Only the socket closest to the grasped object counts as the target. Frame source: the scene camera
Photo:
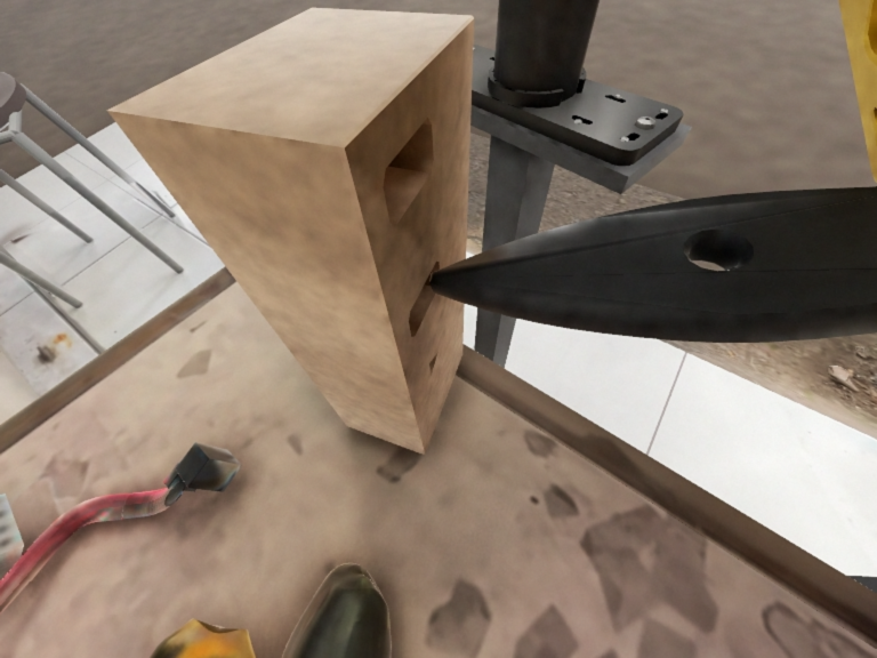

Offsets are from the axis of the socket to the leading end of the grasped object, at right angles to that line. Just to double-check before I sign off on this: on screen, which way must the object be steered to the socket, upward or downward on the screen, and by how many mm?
Downward, 3.8 mm
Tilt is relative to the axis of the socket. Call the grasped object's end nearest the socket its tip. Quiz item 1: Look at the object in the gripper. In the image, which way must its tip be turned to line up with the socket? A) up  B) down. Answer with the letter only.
A
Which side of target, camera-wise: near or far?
Near.
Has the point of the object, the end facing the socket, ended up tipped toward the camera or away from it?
Away from it
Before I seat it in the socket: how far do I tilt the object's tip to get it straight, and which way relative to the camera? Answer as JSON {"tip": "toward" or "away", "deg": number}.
{"tip": "toward", "deg": 3}
